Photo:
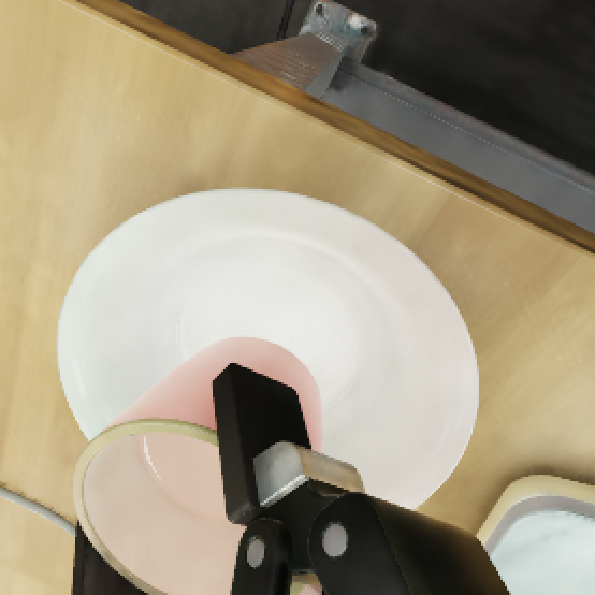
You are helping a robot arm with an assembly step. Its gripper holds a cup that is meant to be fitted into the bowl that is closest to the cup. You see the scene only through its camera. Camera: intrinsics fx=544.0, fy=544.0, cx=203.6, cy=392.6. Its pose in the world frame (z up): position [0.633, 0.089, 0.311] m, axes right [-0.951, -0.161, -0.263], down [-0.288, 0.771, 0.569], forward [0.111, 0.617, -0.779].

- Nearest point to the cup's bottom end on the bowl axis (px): (241, 421)
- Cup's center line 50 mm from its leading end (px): (205, 489)
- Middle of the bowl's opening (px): (247, 403)
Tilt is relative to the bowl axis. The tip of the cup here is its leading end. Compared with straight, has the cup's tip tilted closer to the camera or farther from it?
Farther from the camera.
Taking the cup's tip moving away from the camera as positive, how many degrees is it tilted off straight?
3°
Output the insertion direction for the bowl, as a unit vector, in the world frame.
[0.00, 0.00, -1.00]
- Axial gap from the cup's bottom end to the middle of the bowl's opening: 10.8 mm
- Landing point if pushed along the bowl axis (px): (257, 381)
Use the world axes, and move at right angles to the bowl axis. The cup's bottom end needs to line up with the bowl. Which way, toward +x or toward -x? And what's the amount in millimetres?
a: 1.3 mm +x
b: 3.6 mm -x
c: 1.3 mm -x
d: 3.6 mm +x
a
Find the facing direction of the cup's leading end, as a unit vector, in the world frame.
[-0.08, 0.06, -1.00]
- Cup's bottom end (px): (251, 398)
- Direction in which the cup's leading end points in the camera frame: [0.33, -0.50, 0.80]
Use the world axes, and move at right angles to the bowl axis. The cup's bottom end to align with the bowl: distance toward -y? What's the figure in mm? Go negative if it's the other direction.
-11.3
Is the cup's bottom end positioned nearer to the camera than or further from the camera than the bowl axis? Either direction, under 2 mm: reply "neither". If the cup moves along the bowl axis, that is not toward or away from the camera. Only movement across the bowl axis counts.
Nearer
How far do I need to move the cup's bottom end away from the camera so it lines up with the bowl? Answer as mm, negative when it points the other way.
11.3
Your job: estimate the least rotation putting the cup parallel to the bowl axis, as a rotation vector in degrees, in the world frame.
[-3, -5, 0]
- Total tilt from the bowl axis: 6 degrees
